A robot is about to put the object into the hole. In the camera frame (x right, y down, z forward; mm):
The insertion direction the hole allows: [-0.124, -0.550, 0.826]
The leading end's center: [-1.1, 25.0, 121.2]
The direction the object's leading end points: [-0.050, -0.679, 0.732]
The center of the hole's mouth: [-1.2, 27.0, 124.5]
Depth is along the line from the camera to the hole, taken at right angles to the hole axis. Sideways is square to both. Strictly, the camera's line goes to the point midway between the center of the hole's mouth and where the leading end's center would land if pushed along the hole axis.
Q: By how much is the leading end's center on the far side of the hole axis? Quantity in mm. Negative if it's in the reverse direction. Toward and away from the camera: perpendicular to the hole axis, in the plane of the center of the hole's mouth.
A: -3
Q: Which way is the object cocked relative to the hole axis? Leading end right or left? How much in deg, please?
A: right, 5 deg
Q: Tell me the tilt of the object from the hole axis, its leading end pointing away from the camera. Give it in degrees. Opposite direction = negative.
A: -9
